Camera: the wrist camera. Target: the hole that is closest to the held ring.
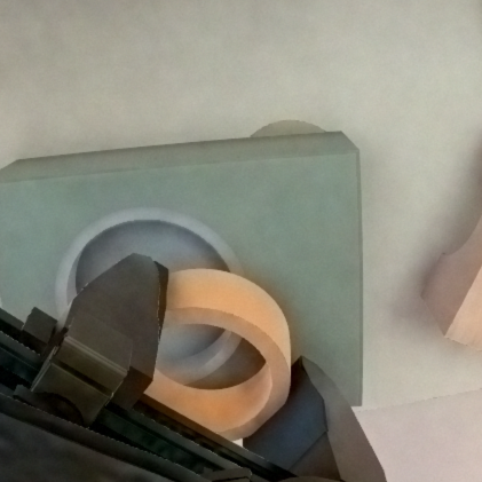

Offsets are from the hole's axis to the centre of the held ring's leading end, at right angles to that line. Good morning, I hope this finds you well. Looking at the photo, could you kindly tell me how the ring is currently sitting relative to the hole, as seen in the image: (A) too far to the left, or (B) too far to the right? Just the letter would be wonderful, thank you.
B
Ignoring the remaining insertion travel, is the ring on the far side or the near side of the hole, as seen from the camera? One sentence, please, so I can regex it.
It is on the far side.
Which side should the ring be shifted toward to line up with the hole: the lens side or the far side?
the lens side
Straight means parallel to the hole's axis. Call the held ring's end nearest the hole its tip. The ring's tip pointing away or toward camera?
toward
